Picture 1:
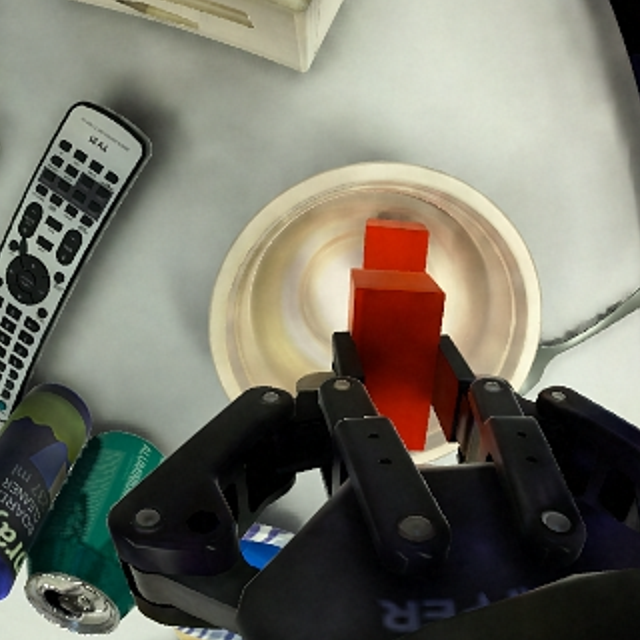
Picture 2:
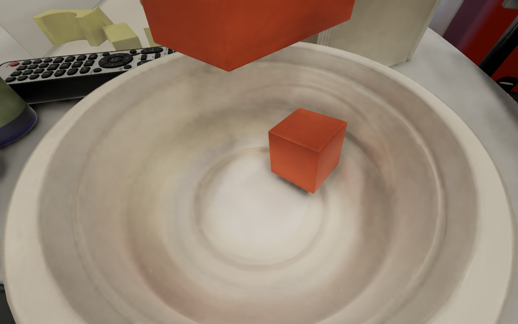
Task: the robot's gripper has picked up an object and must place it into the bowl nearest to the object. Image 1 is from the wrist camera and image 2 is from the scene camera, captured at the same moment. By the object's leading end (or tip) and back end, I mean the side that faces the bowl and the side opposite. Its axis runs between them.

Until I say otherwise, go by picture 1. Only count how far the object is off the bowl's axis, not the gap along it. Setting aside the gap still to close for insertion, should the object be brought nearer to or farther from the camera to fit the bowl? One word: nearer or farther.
farther

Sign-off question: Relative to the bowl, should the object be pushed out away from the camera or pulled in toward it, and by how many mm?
Out away from the camera, 10 mm

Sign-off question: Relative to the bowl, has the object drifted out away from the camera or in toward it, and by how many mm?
In toward the camera, 10 mm

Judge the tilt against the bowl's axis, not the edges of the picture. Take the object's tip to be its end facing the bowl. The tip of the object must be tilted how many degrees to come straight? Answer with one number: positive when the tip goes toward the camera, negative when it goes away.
+5°

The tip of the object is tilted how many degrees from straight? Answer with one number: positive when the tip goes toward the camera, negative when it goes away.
-5°

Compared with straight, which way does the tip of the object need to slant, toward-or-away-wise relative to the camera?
Toward the camera
